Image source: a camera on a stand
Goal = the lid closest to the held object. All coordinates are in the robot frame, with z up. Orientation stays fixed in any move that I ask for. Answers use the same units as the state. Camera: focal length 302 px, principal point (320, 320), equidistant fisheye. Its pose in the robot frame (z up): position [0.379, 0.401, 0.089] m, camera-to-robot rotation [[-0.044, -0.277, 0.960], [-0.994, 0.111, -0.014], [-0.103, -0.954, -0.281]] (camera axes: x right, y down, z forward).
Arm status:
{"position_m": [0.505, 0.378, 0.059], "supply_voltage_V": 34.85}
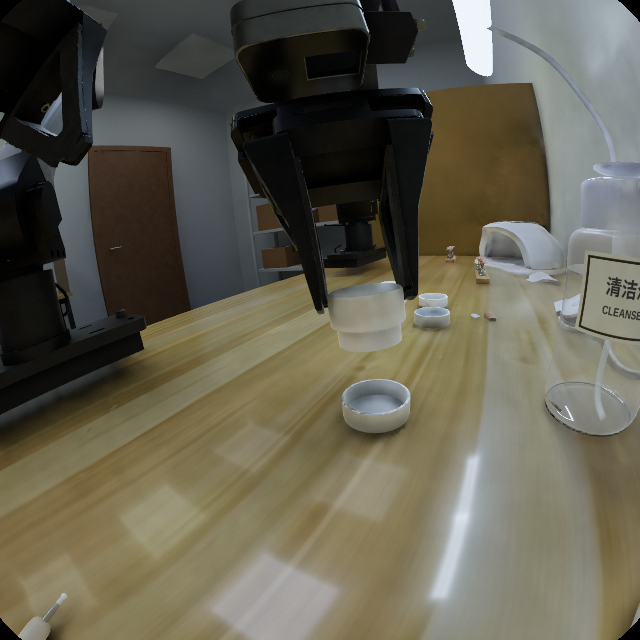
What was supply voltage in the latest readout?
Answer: 34.85 V
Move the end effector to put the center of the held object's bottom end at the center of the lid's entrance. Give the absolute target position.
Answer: [0.503, 0.377, 0.031]
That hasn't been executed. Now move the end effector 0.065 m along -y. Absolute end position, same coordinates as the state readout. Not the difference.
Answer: [0.505, 0.313, 0.059]
